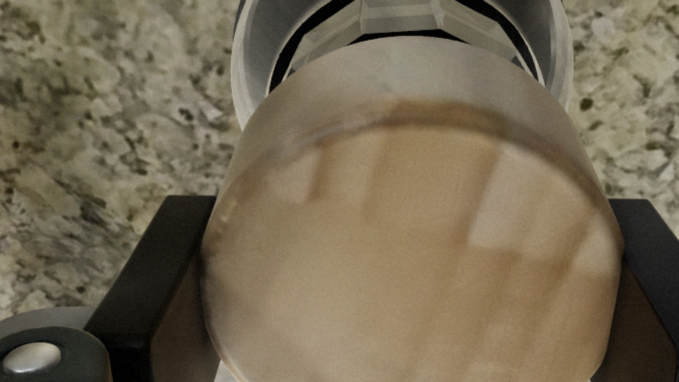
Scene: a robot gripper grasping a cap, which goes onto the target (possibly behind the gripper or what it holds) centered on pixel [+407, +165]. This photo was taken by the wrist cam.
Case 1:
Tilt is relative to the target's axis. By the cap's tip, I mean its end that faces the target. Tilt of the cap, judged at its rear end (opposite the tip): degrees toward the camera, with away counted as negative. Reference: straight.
-8°
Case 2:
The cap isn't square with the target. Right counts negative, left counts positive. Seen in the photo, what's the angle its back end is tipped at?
2°
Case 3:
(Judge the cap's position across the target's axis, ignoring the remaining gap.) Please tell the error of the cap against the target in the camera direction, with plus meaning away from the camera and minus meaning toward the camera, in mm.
+3.9 mm
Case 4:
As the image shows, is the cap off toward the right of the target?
No
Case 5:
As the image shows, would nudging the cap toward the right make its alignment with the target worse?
No
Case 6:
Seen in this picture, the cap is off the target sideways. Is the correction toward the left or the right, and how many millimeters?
Toward the right, 0.7 mm
